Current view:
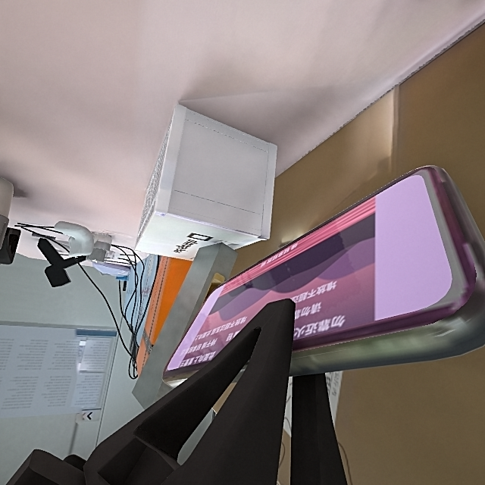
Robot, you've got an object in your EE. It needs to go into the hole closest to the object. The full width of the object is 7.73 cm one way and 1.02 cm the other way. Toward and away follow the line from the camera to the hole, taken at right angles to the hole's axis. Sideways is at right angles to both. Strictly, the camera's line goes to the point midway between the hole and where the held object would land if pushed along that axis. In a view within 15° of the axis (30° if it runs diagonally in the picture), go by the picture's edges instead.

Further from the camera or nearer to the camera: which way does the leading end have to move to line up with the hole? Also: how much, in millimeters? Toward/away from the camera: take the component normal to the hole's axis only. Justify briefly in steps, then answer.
Leading end at [192, 332], hole at [202, 319]
Gap along the axis ≈ 43.5 mm
Pushed straight in, it lands at [169, 325]
Its miss has a component of 29.1 px nearer to the camera
Scale that way ≈ 1.03 px/mm
Offset = 29.1 / 1.03 = 28.3 mm
Final answer: 28.3 mm further
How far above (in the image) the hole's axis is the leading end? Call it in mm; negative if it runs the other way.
-11.9
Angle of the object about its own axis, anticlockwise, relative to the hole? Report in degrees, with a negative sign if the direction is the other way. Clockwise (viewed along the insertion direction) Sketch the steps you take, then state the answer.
Across its leading end, its midline runs from [187, 328] to [197, 336]
Matched to the hole, that would run from [186, 330] to [197, 335]
So it's rolled about 16° clockwise
Final answer: -16
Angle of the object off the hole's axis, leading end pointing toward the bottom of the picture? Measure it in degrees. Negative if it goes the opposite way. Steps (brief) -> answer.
Leading end at [192, 332]
50 mm back along its center line: [232, 316]
If it were straight, that would be at [231, 345]
The difference has a component of 29.0 px toward the top of the picture
At about 1.86 px/mm, that's 29.0 / 1.86 = 15.6 mm
Its rear end leans asin(15.6 / 50) = 18° that way, so its leading end points toward the bottom of the picture
Final answer: +18
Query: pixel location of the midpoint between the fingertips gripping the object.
[292, 311]
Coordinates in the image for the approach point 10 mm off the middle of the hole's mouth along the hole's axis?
[207, 320]
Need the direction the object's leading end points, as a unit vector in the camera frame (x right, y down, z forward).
[-0.59, 0.43, 0.68]
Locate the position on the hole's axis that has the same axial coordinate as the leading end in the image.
[228, 324]
